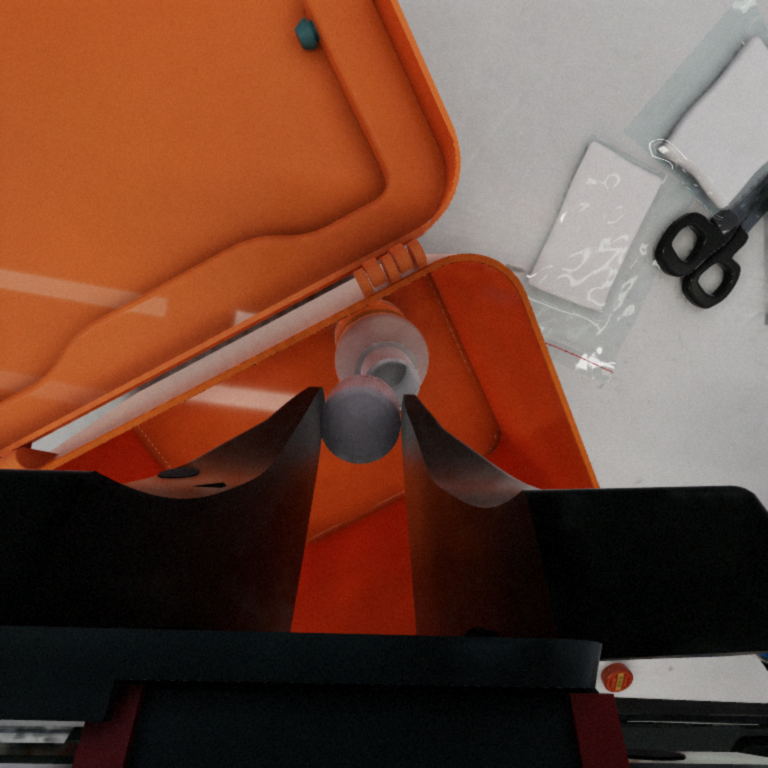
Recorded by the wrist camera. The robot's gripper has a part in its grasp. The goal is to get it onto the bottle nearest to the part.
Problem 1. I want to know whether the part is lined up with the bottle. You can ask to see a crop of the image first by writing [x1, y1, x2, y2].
[220, 250, 440, 470]
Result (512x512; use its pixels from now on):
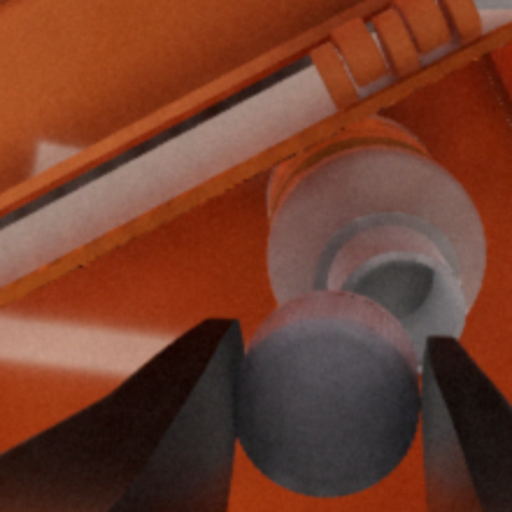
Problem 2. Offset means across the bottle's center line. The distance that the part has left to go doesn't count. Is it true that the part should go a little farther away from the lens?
No
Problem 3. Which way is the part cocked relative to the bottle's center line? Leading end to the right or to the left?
Right
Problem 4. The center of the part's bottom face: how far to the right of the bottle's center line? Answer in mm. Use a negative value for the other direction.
-13.7
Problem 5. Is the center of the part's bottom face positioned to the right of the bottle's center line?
No
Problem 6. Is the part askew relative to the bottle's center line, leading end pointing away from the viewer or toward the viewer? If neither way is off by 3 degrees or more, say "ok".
Away
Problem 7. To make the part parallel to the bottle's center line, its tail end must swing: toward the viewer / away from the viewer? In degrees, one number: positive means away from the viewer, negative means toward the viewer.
8
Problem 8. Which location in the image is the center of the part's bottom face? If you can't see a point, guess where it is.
(331, 375)
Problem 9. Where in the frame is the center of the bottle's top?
(400, 315)
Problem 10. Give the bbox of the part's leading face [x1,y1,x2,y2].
[244, 289, 417, 457]
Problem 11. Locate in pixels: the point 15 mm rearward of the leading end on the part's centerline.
(326, 400)
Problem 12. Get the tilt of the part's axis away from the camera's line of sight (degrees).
15
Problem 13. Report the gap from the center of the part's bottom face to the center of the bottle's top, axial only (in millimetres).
10.5
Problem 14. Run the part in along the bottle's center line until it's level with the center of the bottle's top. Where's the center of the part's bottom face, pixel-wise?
(327, 352)
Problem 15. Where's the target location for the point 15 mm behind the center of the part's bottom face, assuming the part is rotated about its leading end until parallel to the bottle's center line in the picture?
(337, 412)
